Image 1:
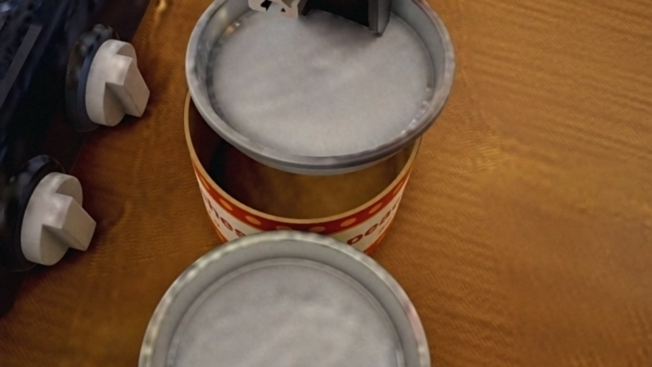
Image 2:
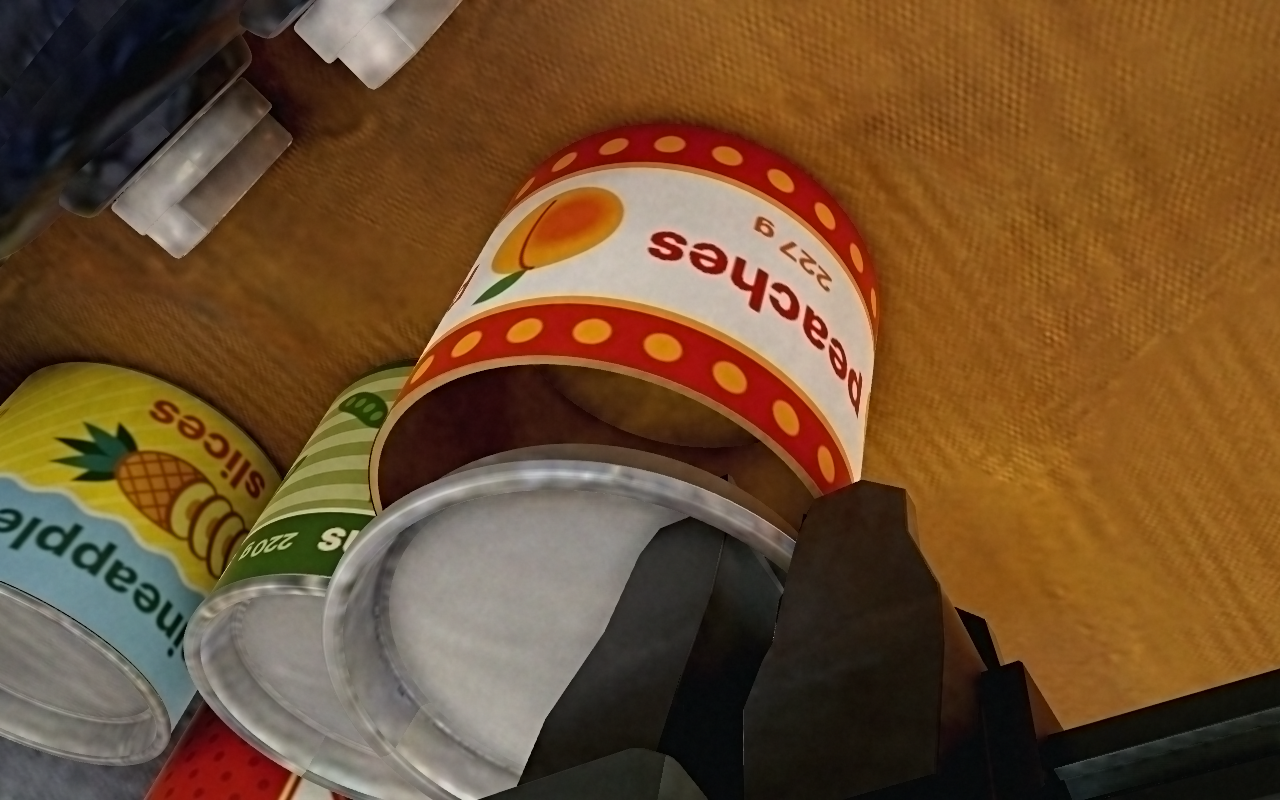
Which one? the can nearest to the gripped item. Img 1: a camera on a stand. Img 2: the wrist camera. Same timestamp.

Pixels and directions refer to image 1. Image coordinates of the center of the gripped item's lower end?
(320, 78)
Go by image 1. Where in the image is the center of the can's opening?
(304, 111)
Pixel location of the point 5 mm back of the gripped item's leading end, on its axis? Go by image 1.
(320, 65)
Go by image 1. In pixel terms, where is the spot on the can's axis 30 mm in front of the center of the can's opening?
(305, 51)
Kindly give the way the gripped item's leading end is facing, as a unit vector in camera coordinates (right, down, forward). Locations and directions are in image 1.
[-0.02, 0.54, 0.84]
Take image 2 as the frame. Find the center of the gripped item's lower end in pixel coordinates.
(606, 637)
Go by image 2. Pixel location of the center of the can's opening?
(600, 542)
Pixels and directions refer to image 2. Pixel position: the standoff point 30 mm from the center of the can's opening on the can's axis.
(532, 741)
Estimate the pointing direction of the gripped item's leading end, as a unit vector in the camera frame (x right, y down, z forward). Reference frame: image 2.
[0.15, -0.56, 0.82]
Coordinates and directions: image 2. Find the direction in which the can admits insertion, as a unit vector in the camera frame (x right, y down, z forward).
[0.24, -0.67, 0.70]
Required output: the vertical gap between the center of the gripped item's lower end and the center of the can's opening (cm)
1.40 cm
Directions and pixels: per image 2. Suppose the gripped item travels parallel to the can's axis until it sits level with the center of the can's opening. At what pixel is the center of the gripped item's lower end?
(633, 551)
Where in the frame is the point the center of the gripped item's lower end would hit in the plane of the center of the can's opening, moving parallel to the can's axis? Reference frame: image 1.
(319, 105)
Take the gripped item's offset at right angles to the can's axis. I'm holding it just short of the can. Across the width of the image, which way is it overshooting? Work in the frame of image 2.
To the right.
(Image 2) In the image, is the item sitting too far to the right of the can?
Yes
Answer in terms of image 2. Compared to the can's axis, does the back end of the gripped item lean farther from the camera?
No
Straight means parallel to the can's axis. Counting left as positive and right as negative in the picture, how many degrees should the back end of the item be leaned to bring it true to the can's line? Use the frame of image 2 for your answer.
3°
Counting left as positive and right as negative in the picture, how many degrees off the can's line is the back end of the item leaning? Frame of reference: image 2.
-3°
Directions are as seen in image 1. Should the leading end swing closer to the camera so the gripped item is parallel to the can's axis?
No
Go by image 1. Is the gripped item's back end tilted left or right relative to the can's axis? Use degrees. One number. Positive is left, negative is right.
+1
